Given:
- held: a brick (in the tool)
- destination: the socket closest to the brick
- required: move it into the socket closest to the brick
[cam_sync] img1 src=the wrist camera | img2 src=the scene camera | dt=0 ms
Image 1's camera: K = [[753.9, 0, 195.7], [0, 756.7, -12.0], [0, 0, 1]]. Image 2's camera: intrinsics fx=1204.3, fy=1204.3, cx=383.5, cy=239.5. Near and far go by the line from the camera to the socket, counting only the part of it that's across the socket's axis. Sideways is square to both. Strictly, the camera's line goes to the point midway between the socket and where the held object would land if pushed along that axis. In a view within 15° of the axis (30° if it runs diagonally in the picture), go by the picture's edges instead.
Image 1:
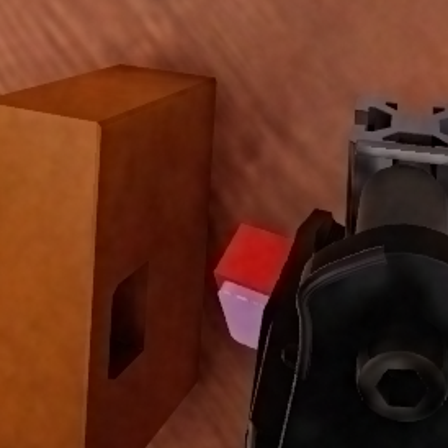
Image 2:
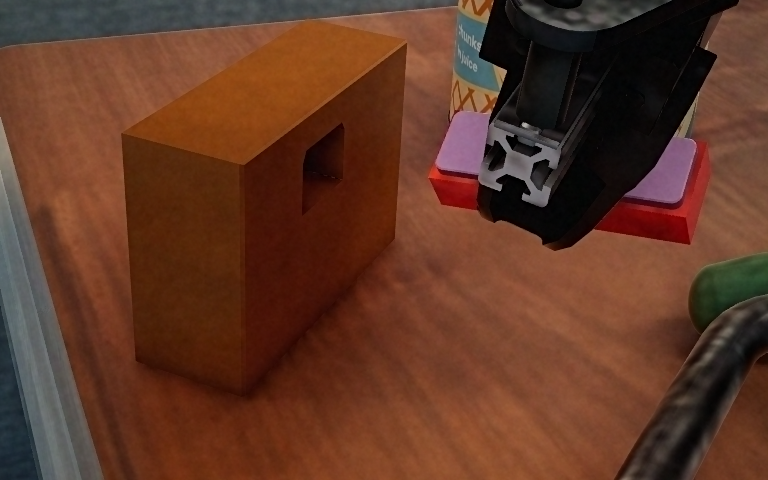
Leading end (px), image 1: (233, 282)
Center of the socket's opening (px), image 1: (129, 320)
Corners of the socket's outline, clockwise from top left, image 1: (112, 288), (149, 259), (143, 349), (107, 386)
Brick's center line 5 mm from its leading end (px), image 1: (261, 292)
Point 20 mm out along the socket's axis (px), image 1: (236, 352)
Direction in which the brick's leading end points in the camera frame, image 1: [-0.85, -0.12, 0.51]
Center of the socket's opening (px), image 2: (323, 167)
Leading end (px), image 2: (446, 154)
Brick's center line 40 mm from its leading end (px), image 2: (654, 184)
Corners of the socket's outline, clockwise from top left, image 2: (303, 153), (345, 119), (342, 180), (301, 216)
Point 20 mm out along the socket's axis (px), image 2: (421, 192)
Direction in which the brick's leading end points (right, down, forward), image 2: [-0.89, -0.16, 0.42]
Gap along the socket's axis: 20 mm
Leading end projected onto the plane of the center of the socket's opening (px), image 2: (353, 132)
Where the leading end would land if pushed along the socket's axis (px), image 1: (126, 254)

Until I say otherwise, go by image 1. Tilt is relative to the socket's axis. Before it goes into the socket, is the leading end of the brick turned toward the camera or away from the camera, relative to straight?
away

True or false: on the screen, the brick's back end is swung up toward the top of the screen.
False

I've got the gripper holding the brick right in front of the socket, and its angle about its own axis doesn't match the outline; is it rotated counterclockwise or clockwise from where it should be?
It's rotated 33.0° counterclockwise from where it should be.

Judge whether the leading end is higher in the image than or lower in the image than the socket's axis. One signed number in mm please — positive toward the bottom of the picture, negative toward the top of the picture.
-10

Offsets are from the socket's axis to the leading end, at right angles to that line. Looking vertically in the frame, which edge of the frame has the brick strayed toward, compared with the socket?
The top edge

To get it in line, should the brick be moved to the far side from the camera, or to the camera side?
To the far side from the camera, 8 mm.

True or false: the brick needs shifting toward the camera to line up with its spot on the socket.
False
